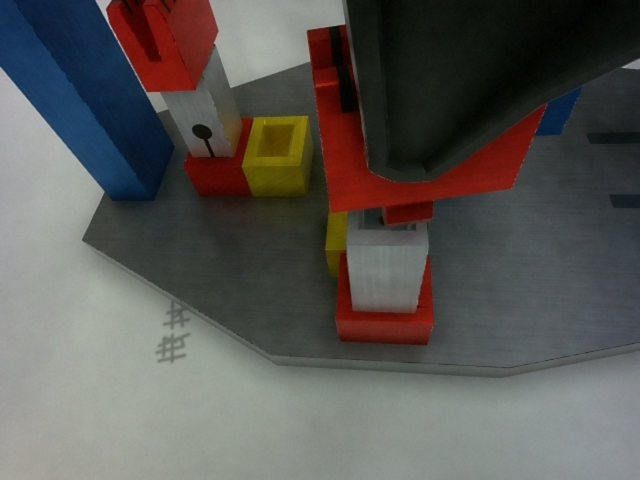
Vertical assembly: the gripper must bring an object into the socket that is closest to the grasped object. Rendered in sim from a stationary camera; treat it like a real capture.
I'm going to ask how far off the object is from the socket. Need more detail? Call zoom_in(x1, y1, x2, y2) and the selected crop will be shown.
zoom_in(320, 140, 480, 300)
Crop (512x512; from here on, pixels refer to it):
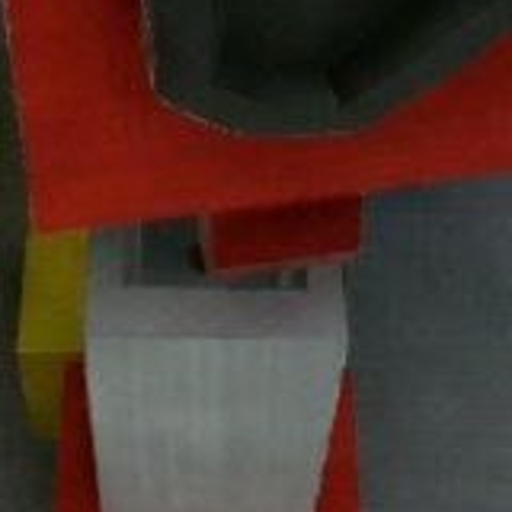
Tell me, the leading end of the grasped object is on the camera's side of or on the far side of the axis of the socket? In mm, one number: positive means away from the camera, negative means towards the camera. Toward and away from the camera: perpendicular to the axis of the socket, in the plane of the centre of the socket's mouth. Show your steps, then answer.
Leading end at [273, 253], socket at [213, 235]
Gap along the axis ≈ 0.6 mm
Pushed straight in, it lands at [273, 257]
Its miss has a component of 18.7 px towards the camera
Scale that way ≈ 9.35 px/mm
Offset = 18.7 / 9.35 = 2.0 mm
=> -2.0
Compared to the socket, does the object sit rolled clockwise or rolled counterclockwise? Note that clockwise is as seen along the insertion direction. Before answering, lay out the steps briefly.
Across its leading end, its midline runs from [203, 262] to [344, 243]
Matched to the socket, that would run from [202, 252] to [345, 254]
So it's rolled about 11° counterclockwise
=> counterclockwise
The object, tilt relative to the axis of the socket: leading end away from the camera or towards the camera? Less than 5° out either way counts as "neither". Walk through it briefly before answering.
Leading end at [273, 253]
10 mm back along its center line: [282, 177]
If it were straight, that would be at [281, 178]
The difference has a component of 1.1 px away from the camera
At about 9.86 px/mm, that's 1.1 / 9.86 = 0.1 mm
Its rear end leans asin(0.1 / 10) = 1° that way, so its leading end points towards the camera
=> neither
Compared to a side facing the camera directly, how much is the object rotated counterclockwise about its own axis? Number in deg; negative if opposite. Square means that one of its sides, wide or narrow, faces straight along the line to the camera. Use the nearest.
17
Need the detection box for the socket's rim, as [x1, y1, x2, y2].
[128, 187, 300, 285]
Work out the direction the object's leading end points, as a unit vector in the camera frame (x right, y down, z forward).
[0.10, 0.56, 0.82]
